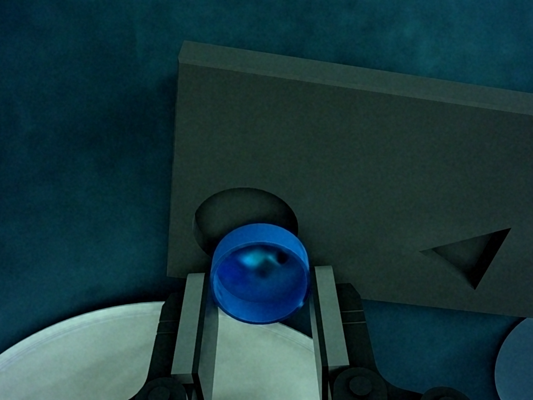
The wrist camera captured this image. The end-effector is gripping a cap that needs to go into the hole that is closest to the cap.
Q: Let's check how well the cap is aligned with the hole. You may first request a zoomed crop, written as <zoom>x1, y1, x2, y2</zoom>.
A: <zoom>150, 130, 370, 350</zoom>
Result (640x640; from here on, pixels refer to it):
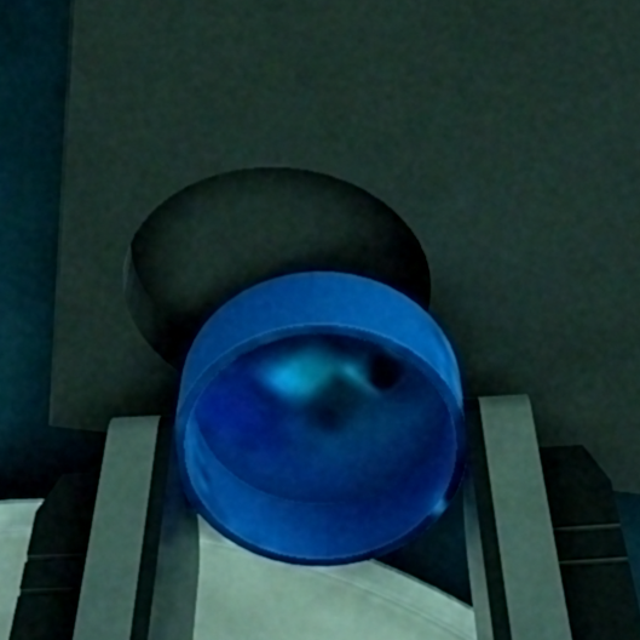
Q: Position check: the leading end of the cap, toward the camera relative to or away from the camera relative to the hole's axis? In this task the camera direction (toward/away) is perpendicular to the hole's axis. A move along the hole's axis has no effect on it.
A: away
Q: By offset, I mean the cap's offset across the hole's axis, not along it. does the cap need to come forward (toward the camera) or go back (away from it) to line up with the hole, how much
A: forward, 10 mm
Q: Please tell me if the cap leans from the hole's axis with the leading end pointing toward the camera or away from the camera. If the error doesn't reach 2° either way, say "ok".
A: away
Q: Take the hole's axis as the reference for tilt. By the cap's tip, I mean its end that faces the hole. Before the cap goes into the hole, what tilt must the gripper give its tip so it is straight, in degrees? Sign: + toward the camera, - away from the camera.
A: +12°
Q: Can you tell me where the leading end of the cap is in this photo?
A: (320, 392)
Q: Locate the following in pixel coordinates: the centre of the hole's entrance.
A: (277, 290)
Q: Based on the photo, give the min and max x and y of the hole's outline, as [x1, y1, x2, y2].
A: [122, 167, 429, 399]
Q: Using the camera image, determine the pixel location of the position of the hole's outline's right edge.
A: (430, 297)
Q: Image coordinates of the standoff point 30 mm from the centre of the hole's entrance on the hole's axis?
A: (262, 508)
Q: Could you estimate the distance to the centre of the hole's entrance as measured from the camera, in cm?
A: 16.2 cm
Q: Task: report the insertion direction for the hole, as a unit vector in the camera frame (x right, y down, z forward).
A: [0.01, -0.62, 0.79]
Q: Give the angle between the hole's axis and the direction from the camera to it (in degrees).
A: 41°
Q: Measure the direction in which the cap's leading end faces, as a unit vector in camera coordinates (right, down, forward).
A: [-0.01, -0.44, 0.90]
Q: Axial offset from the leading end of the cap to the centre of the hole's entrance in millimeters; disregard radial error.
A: 5 mm
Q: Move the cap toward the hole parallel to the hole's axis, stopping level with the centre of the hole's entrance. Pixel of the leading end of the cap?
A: (321, 358)
